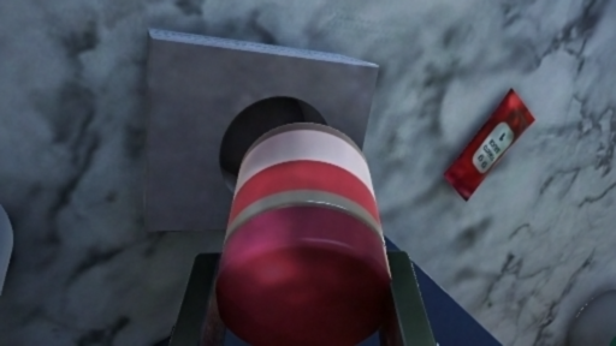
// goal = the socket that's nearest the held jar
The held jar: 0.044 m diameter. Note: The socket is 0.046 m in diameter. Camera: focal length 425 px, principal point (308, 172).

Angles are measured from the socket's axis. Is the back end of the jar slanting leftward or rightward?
It slants leftward.
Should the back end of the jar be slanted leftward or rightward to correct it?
It should be slanted rightward.
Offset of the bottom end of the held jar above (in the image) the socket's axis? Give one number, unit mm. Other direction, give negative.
0.2
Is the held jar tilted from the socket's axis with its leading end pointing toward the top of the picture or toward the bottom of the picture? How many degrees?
13° up
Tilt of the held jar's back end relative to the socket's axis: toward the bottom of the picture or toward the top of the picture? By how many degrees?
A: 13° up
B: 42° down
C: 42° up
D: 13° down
D
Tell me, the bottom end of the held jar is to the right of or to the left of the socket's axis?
right
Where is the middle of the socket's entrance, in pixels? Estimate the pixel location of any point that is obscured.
(278, 155)
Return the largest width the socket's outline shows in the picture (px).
118
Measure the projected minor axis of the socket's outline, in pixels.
107
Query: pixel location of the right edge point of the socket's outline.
(332, 148)
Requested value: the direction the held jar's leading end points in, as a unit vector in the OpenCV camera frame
[-0.01, -0.58, 0.82]
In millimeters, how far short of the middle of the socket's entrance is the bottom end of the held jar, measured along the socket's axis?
23.6 mm
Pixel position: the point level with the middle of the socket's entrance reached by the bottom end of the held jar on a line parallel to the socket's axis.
(283, 154)
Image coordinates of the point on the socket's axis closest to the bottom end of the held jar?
(298, 177)
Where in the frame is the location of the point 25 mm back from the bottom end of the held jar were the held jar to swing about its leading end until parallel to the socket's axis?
(333, 207)
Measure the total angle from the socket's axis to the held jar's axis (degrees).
23
